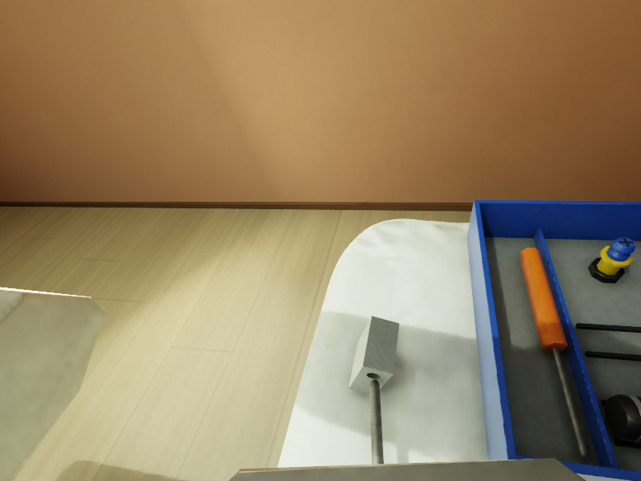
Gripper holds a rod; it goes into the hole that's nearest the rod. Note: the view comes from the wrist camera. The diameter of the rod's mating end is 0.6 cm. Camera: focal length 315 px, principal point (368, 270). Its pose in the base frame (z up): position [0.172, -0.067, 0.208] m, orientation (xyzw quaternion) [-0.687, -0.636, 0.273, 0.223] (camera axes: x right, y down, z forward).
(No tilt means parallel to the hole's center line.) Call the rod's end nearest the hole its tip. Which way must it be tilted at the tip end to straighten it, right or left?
right
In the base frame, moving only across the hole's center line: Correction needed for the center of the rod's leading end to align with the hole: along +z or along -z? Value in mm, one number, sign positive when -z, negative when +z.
-5.6
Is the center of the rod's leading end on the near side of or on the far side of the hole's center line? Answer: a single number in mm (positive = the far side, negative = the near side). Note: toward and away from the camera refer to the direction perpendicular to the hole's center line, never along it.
+5.5
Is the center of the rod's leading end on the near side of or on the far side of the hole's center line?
Far side
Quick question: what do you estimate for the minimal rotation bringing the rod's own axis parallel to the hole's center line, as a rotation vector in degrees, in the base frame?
[0, -1, -11]
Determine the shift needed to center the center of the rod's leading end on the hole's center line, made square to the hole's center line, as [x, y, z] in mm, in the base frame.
[0.0, -0.1, 5.6]
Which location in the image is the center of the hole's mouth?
(373, 376)
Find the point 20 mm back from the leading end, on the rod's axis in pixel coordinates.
(375, 416)
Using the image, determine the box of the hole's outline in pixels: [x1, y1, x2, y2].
[366, 373, 380, 378]
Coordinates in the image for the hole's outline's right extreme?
(380, 377)
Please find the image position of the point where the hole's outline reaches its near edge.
(374, 373)
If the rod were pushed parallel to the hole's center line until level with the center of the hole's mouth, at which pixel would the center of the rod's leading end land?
(374, 379)
